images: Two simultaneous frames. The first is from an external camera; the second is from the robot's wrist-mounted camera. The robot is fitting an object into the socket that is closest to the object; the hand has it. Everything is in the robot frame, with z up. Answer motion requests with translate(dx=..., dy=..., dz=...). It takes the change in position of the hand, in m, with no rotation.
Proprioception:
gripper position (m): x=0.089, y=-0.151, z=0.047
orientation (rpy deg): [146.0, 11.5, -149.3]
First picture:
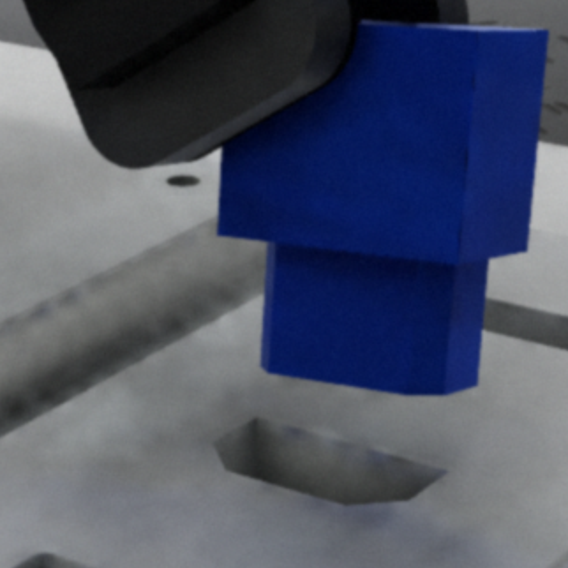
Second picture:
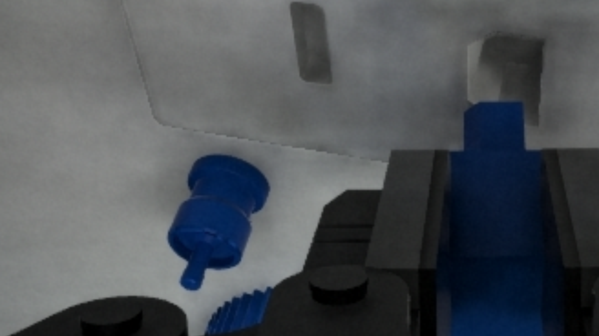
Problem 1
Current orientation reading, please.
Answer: [146.0, 11.5, -149.3]
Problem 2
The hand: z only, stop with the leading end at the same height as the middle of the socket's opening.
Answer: translate(dx=0.000, dy=0.000, dz=-0.008)
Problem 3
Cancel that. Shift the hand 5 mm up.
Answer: translate(dx=0.000, dy=0.000, dz=0.005)
